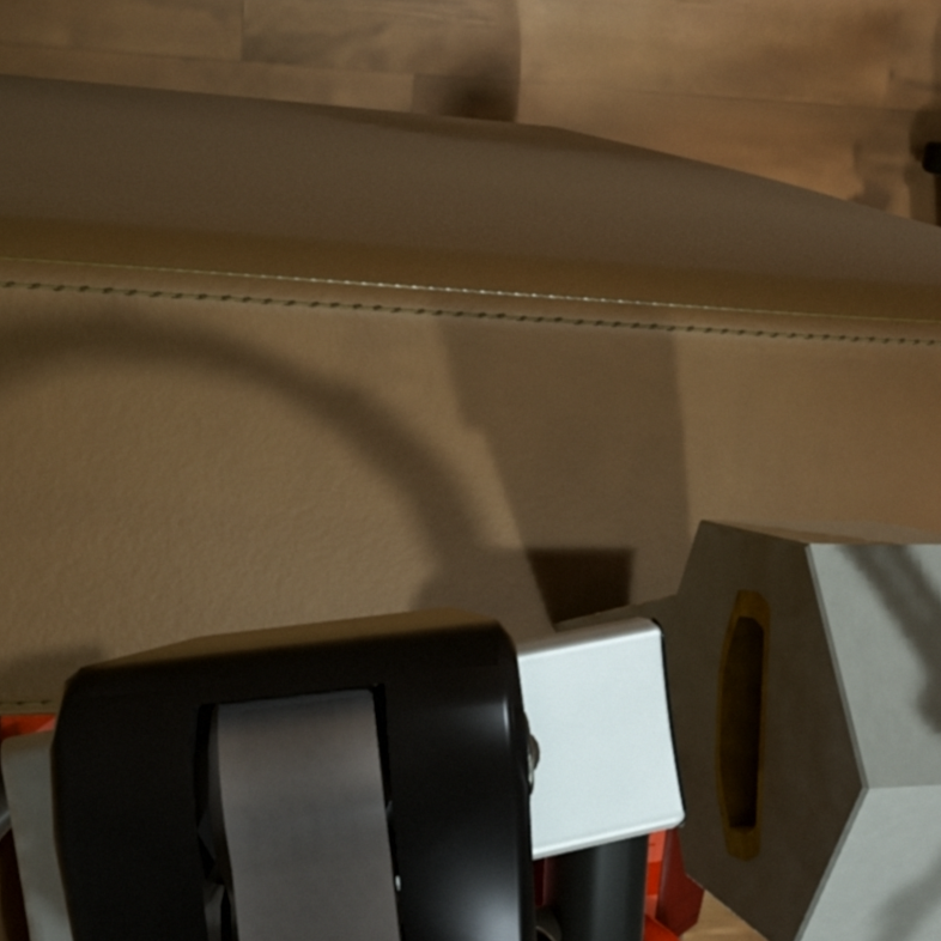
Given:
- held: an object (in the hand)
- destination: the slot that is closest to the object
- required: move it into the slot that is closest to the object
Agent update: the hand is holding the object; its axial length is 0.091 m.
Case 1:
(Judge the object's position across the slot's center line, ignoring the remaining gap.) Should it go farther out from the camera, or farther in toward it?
Farther out from the camera, 21 mm.

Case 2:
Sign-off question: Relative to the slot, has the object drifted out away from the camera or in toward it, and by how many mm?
In toward the camera, 21 mm

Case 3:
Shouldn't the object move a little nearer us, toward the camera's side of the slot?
No

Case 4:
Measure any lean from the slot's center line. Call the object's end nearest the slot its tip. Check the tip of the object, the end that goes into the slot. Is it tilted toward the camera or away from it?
Toward the camera

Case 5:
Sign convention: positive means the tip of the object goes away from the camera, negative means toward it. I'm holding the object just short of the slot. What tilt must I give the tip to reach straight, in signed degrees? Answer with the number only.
7.0

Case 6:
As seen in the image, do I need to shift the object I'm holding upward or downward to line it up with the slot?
downward

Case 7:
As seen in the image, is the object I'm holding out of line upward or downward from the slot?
upward

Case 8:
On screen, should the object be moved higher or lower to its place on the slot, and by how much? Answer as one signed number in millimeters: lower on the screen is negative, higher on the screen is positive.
-1 mm

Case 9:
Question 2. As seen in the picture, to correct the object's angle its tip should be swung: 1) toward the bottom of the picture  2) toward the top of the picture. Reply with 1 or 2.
1

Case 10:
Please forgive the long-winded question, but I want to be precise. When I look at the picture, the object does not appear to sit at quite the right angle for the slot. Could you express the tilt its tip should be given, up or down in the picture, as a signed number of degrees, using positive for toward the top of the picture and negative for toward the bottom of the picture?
-9.1°
